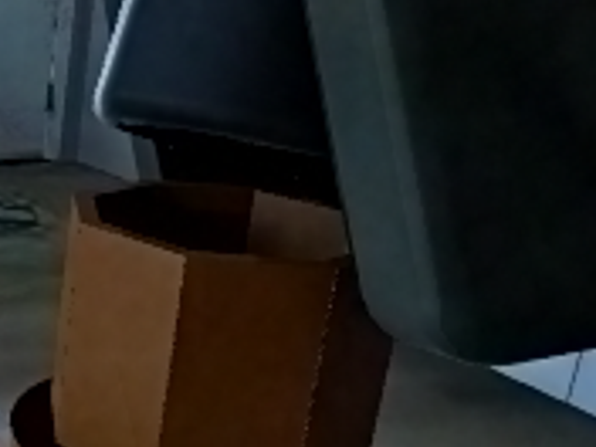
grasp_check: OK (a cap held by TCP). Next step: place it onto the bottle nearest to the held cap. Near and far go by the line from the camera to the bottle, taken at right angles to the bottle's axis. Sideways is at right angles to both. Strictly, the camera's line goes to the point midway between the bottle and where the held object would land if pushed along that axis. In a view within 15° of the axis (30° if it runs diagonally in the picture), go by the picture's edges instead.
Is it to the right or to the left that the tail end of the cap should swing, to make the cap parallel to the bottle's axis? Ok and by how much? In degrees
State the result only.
Left, 8°
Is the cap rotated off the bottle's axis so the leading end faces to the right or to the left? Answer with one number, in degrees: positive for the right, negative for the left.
-8
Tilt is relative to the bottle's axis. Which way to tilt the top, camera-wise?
Toward the camera.
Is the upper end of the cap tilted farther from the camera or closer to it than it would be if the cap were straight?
farther
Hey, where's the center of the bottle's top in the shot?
(226, 217)
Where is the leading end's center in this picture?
(280, 163)
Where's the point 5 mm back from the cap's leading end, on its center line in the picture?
(302, 95)
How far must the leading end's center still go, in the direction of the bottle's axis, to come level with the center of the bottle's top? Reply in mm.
4.2 mm
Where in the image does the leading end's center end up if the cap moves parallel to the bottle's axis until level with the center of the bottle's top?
(270, 219)
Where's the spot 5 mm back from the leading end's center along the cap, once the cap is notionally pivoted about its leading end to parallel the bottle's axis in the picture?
(292, 93)
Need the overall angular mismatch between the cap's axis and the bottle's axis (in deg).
18°
